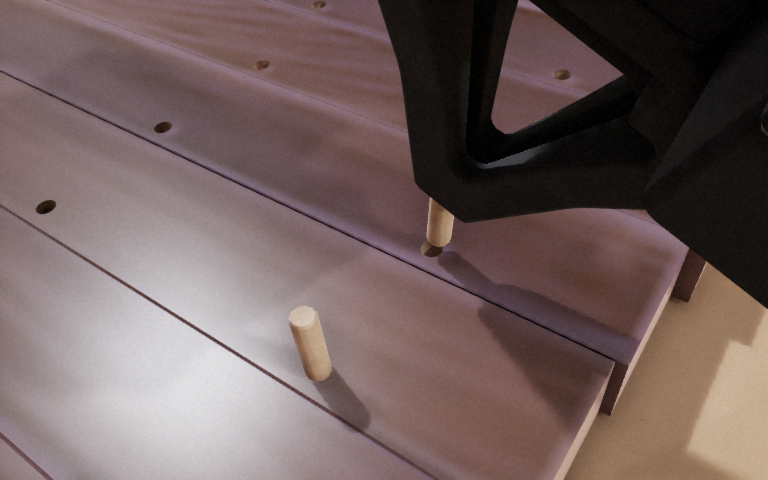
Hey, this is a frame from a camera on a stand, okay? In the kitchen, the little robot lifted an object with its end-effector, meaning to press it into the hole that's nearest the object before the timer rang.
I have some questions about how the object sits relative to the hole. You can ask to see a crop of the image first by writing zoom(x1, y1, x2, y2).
zoom(390, 180, 490, 280)
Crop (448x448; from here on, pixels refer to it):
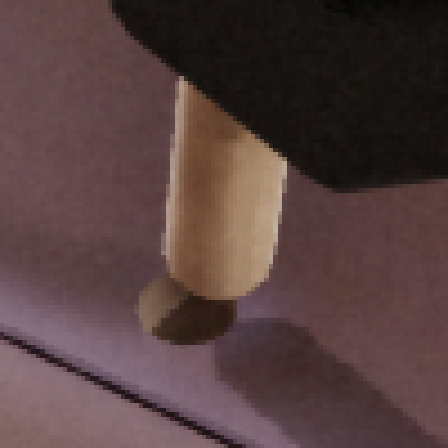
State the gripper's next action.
Swing the object's upper end 5 degrees left and 4 degrees away from the camera, pivoting on its leading end. Shift the object 1.6 mm left and 0.7 mm away from the camera. Then push it straight in.
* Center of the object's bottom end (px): (217, 263)
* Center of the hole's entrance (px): (187, 306)
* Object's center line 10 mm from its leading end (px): (231, 140)
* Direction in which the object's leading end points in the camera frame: [0.00, 0.61, 0.80]
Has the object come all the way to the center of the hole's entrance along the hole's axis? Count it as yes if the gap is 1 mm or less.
No
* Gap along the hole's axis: 4.2 mm
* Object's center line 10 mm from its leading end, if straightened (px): (213, 129)
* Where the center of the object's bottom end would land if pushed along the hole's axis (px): (219, 316)
